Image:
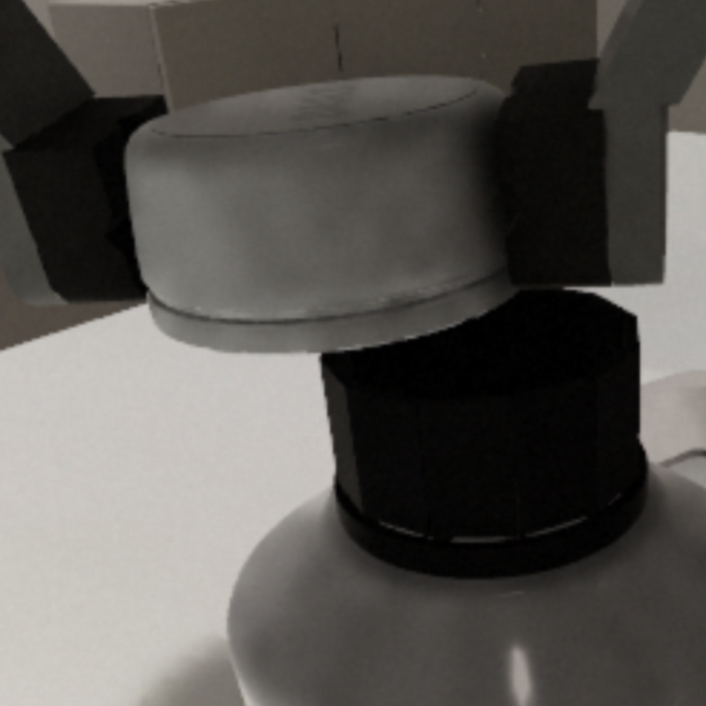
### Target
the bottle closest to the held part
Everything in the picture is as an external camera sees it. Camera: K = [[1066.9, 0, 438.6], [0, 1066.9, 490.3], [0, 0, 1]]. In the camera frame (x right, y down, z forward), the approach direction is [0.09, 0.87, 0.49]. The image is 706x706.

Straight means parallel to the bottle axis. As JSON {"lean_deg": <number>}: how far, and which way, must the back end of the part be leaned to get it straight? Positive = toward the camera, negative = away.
{"lean_deg": 2}

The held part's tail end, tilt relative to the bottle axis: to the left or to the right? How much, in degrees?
left, 1°

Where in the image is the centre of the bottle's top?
x=479, y=336

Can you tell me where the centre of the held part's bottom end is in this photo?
x=343, y=288

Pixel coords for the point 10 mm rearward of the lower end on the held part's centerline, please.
x=329, y=193

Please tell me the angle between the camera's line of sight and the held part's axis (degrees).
74°

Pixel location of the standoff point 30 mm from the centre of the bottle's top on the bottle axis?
x=457, y=35

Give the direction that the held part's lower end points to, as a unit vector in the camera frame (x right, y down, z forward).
[0.10, 0.88, 0.46]

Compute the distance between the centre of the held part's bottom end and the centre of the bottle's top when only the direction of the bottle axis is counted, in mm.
6.0 mm

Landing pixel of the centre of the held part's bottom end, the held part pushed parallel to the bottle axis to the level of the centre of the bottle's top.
x=350, y=340

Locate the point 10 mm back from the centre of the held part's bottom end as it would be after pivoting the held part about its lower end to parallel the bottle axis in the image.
x=330, y=194
